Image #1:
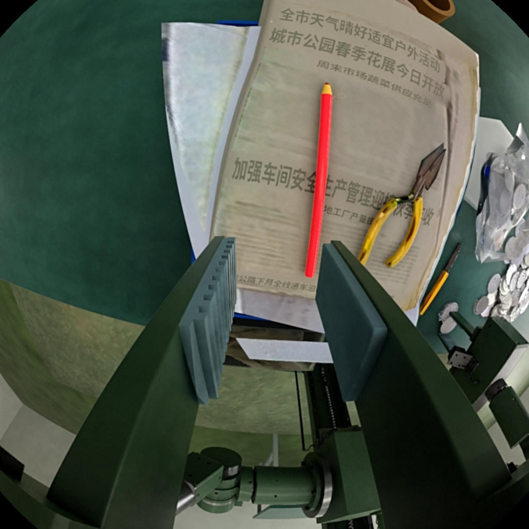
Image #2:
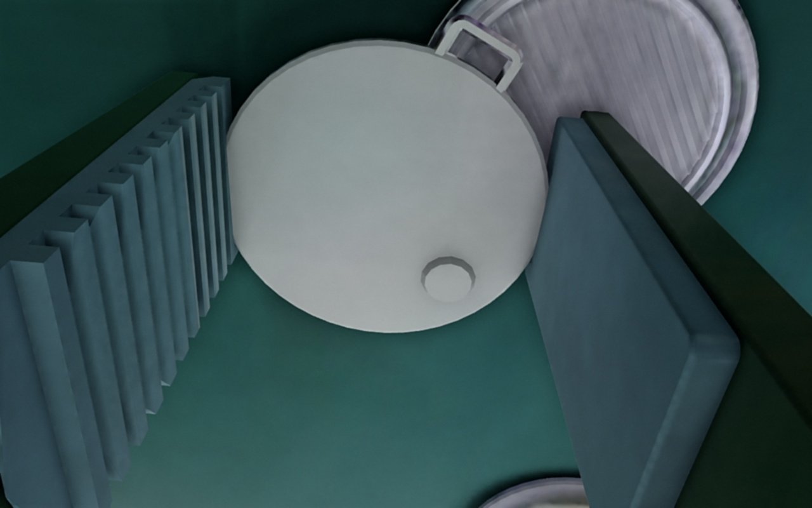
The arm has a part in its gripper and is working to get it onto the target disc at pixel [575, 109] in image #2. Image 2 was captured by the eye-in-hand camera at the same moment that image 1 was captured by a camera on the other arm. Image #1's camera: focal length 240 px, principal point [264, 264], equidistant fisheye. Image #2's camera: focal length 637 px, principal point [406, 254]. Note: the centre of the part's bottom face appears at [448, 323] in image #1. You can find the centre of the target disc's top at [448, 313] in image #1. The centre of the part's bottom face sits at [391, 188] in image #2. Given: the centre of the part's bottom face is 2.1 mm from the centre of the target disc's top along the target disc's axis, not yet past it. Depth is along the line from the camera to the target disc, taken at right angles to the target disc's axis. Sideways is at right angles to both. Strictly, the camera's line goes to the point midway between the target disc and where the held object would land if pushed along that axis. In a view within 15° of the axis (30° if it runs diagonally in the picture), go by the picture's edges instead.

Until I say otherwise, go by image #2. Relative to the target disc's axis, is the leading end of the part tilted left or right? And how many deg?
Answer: 1° right

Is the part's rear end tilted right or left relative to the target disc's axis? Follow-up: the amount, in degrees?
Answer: 1° left

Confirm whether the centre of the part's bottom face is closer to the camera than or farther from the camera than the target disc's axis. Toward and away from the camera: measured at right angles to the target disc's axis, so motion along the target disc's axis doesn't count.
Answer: farther

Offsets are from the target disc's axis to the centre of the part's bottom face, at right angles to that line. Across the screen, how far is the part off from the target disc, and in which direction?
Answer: 23.9 mm to the left

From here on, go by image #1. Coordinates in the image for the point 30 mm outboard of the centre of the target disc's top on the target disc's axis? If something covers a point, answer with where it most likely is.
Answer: [457, 323]

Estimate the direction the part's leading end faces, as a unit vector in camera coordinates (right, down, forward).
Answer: [0.02, -0.42, 0.91]

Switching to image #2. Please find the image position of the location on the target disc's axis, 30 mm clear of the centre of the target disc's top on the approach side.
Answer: [641, 243]

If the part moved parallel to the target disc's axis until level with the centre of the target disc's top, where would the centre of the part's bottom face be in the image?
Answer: [392, 181]

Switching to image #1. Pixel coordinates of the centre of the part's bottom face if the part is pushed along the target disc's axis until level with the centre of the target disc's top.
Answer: [447, 323]
